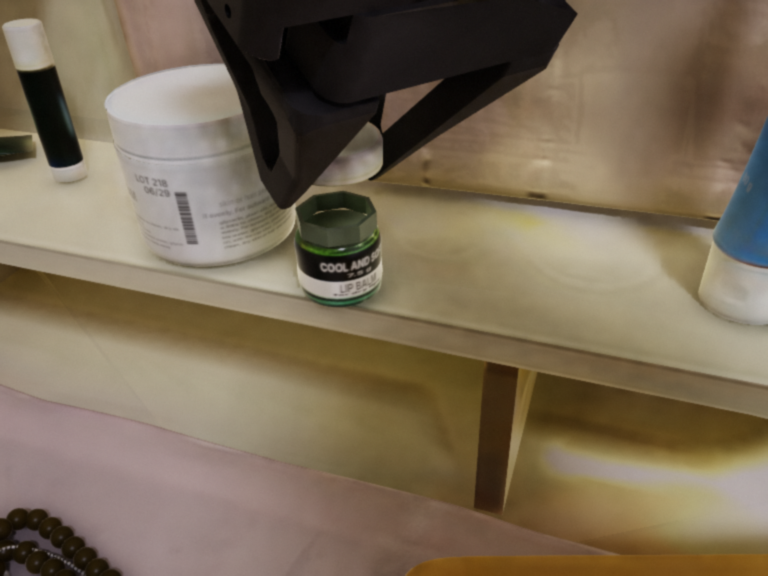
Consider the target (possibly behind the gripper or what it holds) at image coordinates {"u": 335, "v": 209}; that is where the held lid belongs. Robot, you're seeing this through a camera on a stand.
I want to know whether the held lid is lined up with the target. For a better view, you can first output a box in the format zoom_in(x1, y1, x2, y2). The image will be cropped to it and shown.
zoom_in(250, 120, 430, 300)
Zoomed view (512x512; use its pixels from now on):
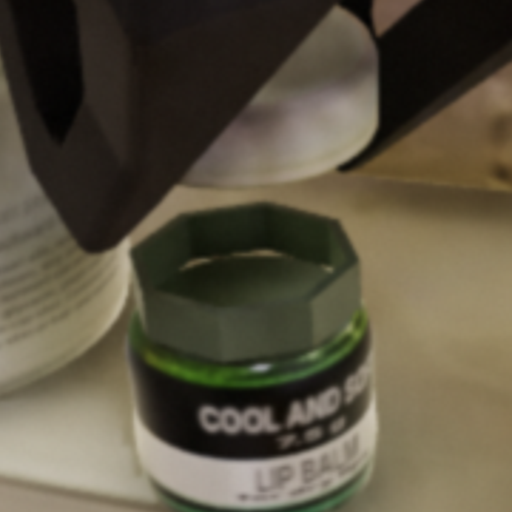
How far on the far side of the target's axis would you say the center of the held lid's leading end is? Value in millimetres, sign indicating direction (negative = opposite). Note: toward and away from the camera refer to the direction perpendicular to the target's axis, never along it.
-0.4
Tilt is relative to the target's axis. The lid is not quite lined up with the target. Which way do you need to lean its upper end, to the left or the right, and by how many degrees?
To the left, 2°
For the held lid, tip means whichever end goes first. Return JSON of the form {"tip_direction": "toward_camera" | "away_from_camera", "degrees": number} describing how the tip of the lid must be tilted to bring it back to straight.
{"tip_direction": "toward_camera", "degrees": 3}
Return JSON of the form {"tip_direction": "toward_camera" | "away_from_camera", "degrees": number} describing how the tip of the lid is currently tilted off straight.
{"tip_direction": "away_from_camera", "degrees": 3}
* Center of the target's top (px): [243, 255]
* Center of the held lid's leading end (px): [232, 118]
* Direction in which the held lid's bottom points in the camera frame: [-0.02, 0.79, 0.61]
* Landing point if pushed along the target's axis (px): [243, 257]
